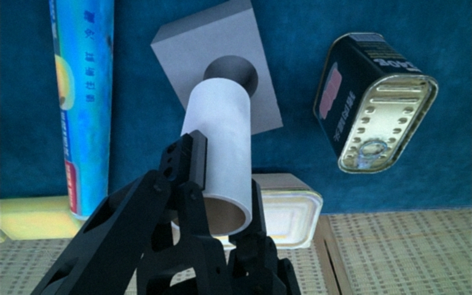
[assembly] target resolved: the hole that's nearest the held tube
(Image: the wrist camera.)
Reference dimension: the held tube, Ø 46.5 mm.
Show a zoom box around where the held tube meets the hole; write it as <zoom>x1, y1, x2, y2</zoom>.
<zoom>30, 0, 320, 290</zoom>
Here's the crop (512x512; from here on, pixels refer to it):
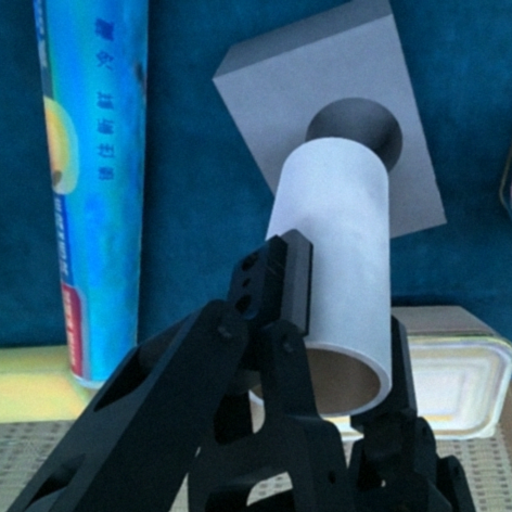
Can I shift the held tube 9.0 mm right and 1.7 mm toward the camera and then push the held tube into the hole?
No. Tilt the held tube's rear end 3.3° right and 6.5° toward the camera, pivoting on its leading end. Then make that move, and push it straight in.
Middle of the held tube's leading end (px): (334, 183)
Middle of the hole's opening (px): (354, 144)
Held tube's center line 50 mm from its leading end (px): (325, 268)
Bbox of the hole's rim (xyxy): [305, 97, 402, 186]
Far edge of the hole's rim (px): (353, 186)
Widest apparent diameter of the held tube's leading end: 107 px
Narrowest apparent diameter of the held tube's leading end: 84 px
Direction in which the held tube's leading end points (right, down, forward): [0.03, -0.73, 0.68]
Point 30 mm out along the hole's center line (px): (355, 176)
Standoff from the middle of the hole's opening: 32.8 mm
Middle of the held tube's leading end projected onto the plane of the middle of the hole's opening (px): (335, 148)
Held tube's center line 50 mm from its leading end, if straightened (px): (333, 257)
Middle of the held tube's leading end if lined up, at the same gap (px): (355, 180)
